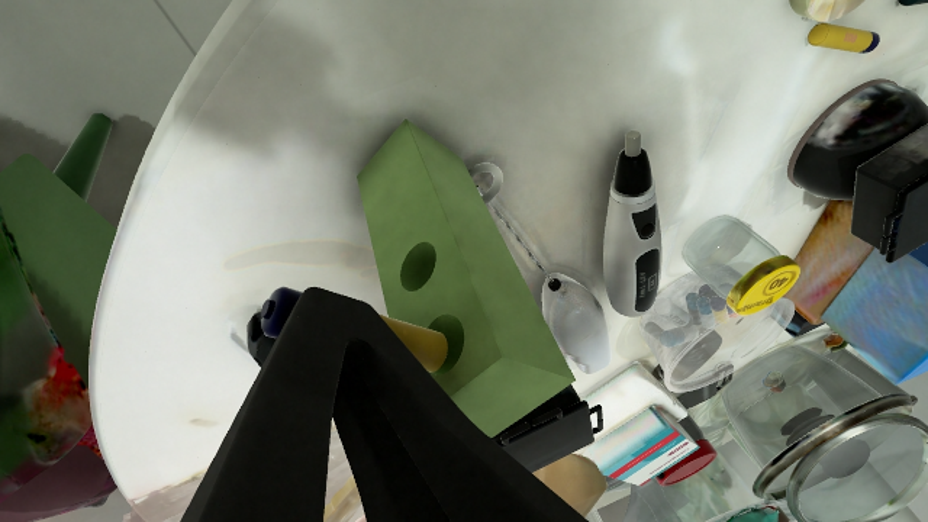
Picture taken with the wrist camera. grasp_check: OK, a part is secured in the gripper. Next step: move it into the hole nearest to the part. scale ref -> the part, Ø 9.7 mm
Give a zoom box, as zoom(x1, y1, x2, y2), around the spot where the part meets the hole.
zoom(380, 290, 530, 440)
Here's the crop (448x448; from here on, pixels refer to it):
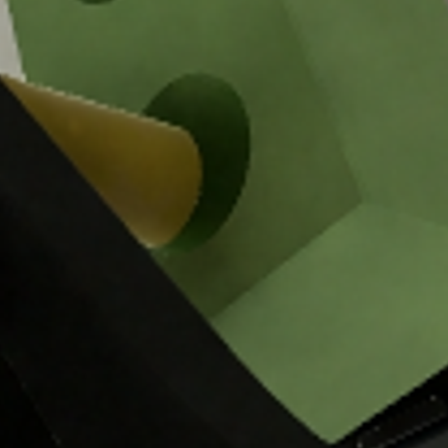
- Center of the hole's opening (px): (183, 161)
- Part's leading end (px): (168, 187)
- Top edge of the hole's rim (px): (209, 72)
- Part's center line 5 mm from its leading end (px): (120, 174)
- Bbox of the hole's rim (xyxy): [121, 72, 251, 255]
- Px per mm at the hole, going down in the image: 12.1
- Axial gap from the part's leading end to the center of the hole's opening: 3 mm
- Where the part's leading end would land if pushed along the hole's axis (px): (192, 194)

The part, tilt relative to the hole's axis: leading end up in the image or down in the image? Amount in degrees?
Up, 1°

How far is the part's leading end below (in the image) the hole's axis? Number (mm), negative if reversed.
2

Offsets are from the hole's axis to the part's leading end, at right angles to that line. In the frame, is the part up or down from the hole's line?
It's down from the line in the frame.

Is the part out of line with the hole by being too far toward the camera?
Yes
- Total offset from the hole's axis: 3 mm
